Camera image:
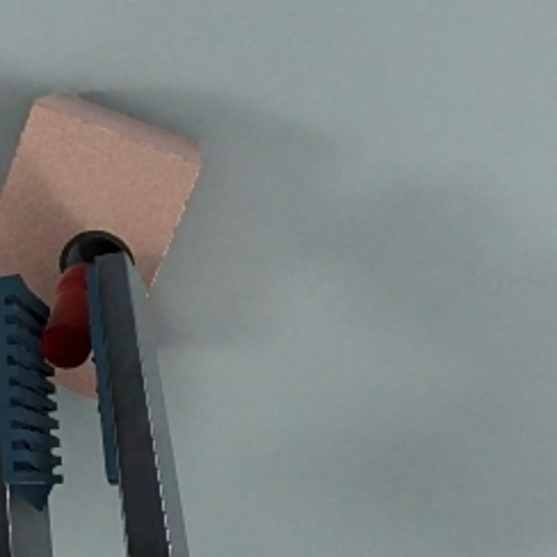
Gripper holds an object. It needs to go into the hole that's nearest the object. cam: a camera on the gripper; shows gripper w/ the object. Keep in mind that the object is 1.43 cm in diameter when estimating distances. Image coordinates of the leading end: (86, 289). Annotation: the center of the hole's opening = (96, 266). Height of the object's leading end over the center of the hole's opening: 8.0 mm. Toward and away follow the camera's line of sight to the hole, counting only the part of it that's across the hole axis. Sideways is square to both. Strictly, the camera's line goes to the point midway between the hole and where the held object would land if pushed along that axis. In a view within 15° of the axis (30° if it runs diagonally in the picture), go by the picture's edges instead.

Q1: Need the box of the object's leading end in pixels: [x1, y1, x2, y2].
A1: [58, 262, 116, 315]
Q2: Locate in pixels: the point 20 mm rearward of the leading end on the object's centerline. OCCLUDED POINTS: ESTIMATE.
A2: (74, 323)
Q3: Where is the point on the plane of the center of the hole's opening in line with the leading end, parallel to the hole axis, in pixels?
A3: (91, 278)
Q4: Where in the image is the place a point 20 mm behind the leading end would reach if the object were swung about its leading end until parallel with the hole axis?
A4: (72, 321)
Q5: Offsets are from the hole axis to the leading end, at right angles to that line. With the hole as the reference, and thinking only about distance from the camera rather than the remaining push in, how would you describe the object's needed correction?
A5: Closer to the camera
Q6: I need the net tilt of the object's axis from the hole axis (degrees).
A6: 1 deg
